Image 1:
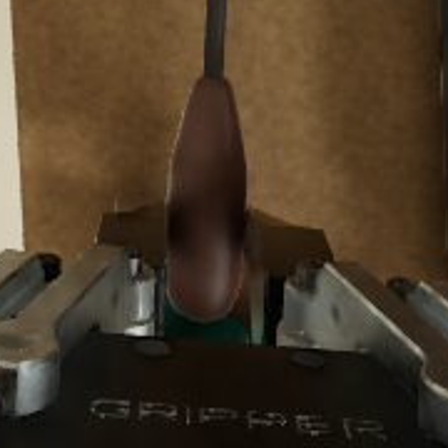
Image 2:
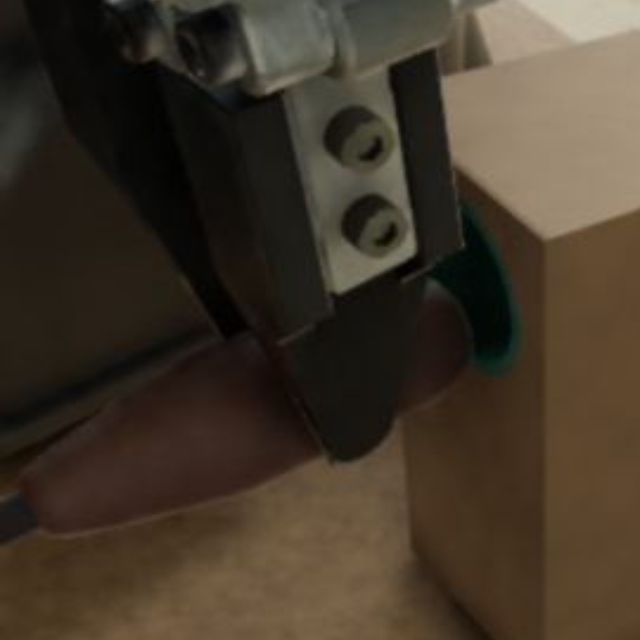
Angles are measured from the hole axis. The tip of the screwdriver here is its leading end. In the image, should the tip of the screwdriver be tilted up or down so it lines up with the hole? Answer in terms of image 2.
down

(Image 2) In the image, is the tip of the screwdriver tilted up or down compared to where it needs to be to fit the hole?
up

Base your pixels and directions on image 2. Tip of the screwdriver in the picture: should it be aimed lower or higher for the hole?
lower

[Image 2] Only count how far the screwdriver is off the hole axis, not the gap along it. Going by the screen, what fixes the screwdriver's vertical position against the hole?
Bring it higher

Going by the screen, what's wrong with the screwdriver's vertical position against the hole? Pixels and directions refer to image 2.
It's low

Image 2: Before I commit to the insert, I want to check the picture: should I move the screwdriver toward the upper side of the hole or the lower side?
Move it toward the upper side in the picture.

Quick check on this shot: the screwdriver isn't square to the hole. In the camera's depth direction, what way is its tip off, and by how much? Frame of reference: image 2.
Away from the camera, 3°

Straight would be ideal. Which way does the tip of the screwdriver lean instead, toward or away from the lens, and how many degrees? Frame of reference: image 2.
Away from the lens, 3°

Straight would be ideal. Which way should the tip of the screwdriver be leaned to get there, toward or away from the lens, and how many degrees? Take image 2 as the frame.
Toward the lens, 3°

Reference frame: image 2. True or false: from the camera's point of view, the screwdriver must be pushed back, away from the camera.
False

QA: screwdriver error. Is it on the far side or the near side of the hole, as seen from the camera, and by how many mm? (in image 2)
Far side, 4.6 mm

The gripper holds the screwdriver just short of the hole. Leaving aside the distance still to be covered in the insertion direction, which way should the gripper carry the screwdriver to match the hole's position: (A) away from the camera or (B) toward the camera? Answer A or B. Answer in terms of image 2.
B
